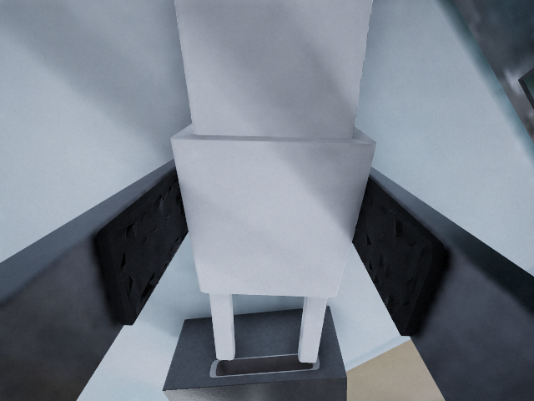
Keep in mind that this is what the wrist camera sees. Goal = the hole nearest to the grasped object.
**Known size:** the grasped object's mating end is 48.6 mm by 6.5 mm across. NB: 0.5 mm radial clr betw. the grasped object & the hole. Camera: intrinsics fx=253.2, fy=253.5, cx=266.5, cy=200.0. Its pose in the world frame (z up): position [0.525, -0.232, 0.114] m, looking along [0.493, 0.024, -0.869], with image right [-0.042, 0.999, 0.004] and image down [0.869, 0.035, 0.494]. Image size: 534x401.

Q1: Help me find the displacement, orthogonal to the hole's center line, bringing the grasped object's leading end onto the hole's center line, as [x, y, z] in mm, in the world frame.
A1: [0.5, -2.5, -0.3]
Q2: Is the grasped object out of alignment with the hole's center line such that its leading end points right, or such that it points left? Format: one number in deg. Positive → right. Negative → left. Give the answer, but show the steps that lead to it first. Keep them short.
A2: Leading end at [266, 355]
50 mm back along its center line: [267, 279]
If it were straight, that would be at [247, 283]
The difference has a component of 20.0 px right
At about 2.57 px/mm, that's 20.0 / 2.57 = 7.8 mm
Its rear end leans asin(7.8 / 50) = 9° that way, so its leading end points left
Answer: -9
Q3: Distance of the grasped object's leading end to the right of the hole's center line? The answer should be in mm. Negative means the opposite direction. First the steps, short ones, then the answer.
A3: Leading end at [266, 355], hole at [264, 364]
Gap along the axis ≈ 8.6 mm
Pushed straight in, it lands at [269, 365]
Its miss has a component of 4.9 px right
Scale that way ≈ 2.02 px/mm
Offset = 4.9 / 2.02 = 2.4 mm
Answer: 2.4
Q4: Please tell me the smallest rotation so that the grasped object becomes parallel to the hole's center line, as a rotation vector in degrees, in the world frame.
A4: [0, 2, 9]
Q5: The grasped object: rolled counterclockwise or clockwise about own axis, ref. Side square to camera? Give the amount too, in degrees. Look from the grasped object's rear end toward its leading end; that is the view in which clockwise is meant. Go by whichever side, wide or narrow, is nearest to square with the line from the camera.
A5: 1° clockwise
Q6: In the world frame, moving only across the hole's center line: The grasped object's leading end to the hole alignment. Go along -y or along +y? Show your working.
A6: Move right ≈ -2.4 mm, along [-0.18, 0.94, -0.27]
Move to the far side ≈ 1.0 mm, along [0.05, -0.27, -0.96]
y: -2.4 × 0.94 + 1.0 × -0.27 = -2.5 mm
Answer: -y
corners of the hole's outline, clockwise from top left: [217, 360], [311, 353], [314, 368], [214, 376]
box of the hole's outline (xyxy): [214, 353, 314, 376]
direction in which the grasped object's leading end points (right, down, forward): [-0.01, 0.88, 0.47]
